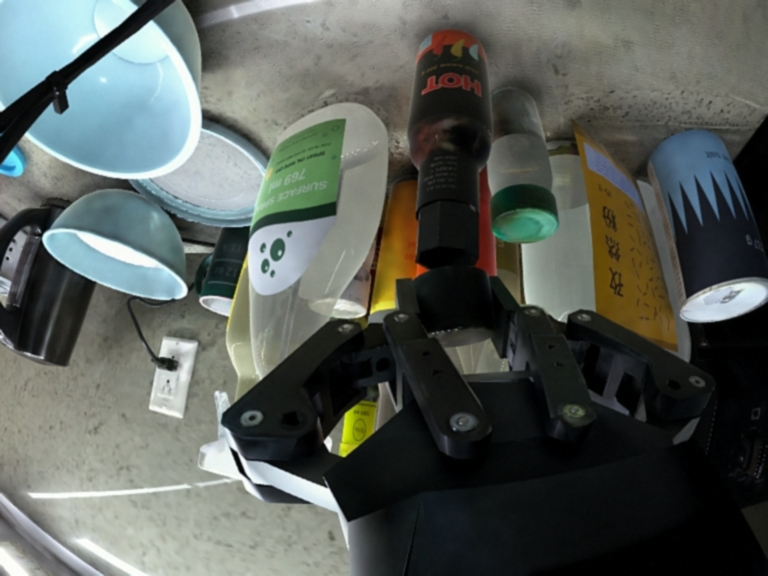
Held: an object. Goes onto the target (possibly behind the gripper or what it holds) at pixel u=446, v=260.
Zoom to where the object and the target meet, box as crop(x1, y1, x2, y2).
crop(380, 230, 520, 370)
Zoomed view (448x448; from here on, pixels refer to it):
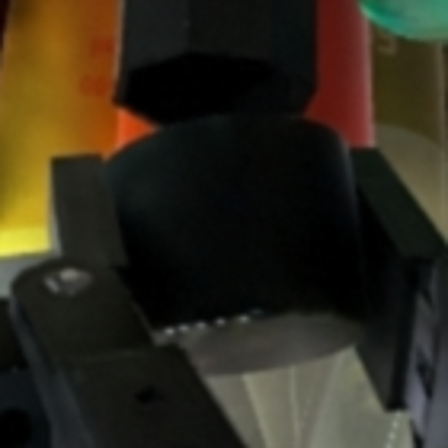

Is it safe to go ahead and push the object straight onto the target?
No. Tilt the object's tail end 8.7 degrees to the left, pivoting on its leading end. Move the object 1.8 mm to the left and 1.5 mm toward the viewer. Then slide it straight on.

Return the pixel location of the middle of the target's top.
x=212, y=96

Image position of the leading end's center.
x=223, y=165

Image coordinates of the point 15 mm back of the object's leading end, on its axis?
x=235, y=271

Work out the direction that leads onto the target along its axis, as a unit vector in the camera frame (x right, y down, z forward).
[0.10, -0.93, 0.36]

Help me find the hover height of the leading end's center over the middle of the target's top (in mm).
9.6

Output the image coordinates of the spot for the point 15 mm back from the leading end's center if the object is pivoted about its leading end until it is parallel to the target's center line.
x=218, y=271

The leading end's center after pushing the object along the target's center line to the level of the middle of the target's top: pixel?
x=225, y=101
